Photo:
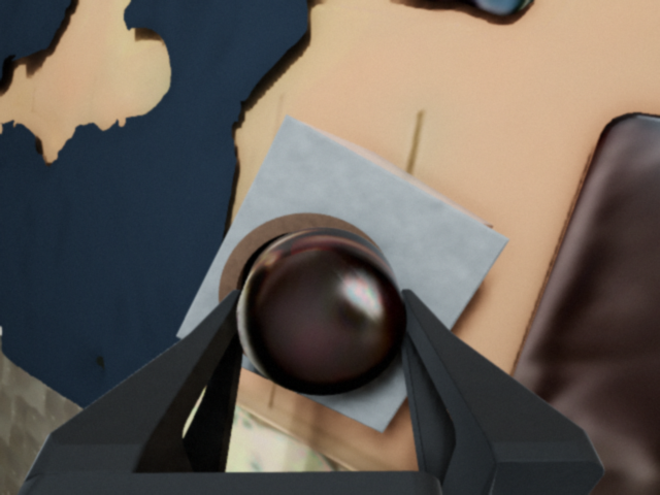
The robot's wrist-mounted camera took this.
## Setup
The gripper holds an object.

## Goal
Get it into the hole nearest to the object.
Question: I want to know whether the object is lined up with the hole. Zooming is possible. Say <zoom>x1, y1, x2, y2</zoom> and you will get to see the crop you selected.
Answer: <zoom>190, 60, 510, 380</zoom>
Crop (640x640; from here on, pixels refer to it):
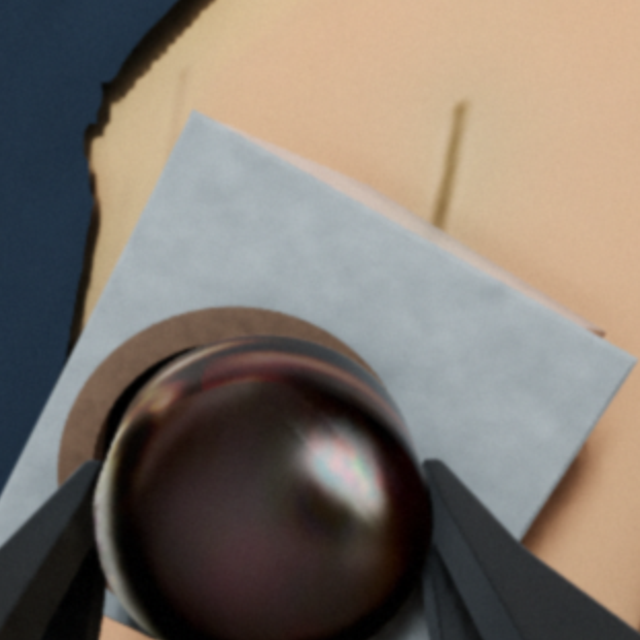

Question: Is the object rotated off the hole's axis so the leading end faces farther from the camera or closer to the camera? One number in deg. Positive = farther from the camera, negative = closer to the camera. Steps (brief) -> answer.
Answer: If it were straight, the object would be seen about 21° from end-on
It's seen about 28° from end-on
Its back end leans 28 - 21 = 7° farther from the camera, so its leading end points closer to the camera
So: -7

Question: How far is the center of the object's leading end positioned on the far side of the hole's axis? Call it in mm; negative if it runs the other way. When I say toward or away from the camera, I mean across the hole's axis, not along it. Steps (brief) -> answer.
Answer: Leading end at [264, 476], hole at [235, 481]
Gap along the axis ≈ 11.3 mm
Pushed straight in, it lands at [264, 455]
Its miss has a component of 28.3 px closer to the camera
Scale that way ≈ 4.97 px/mm
Offset = 28.3 / 4.97 = 5.7 mm
So: -5.7

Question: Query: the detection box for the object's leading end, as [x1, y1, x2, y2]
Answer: [112, 333, 415, 603]

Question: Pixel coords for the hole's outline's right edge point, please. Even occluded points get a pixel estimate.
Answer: [377, 489]

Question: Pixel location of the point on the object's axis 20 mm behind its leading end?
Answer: [262, 537]

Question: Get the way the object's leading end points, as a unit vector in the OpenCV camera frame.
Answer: [-0.01, -0.36, 0.93]

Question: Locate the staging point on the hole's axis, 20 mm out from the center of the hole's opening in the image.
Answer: [231, 525]

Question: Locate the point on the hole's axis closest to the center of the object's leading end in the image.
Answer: [233, 504]

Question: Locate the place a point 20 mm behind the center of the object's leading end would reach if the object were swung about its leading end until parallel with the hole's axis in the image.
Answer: [263, 522]

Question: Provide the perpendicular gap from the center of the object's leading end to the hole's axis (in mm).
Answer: 7.7 mm
